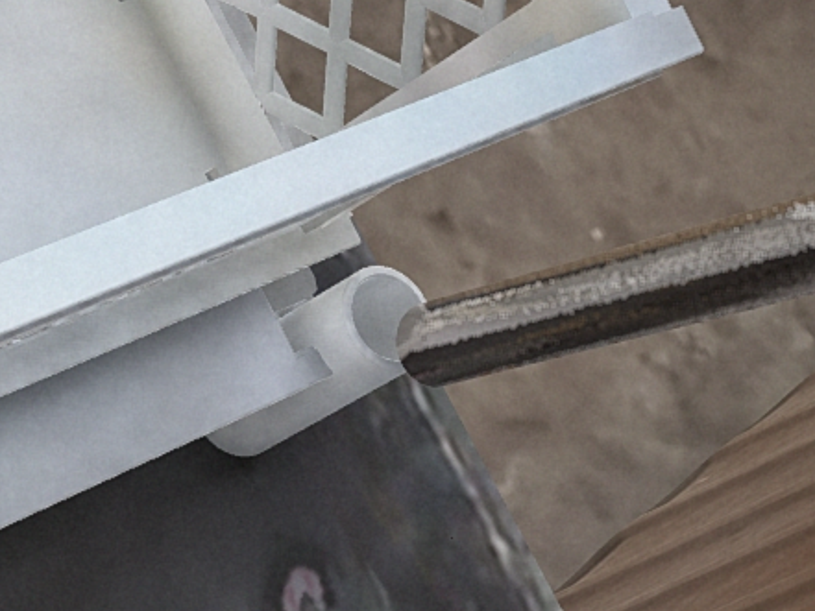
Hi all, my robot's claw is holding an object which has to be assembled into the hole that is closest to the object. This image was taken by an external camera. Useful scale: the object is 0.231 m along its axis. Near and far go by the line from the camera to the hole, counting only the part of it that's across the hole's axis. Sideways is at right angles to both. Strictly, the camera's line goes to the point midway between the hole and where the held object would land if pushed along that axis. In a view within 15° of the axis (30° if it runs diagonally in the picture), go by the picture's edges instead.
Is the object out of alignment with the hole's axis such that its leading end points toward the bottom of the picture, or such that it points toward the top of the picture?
up
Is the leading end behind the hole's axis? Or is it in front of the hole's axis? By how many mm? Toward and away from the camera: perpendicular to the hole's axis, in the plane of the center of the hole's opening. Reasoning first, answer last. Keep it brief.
Leading end at [432, 344], hole at [389, 317]
Gap along the axis ≈ 3.4 mm
Pushed straight in, it lands at [421, 350]
Its miss has a component of 11.0 px away from the viewer
Scale that way ≈ 4.16 px/mm
Offset = 11.0 / 4.16 = 2.6 mm
Final answer: 2.6 mm behind
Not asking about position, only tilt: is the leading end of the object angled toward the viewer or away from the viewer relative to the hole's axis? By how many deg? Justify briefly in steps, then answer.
If it were straight, the object would be seen about 41° from end-on
It's seen about 34° from end-on
Its rear end leans 41 - 34 = 7° toward the viewer, so its leading end points away from the viewer
Final answer: 7° away
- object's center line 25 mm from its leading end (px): [509, 324]
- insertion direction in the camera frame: [-0.52, 0.32, 0.79]
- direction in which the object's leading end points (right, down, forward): [-0.48, 0.14, 0.86]
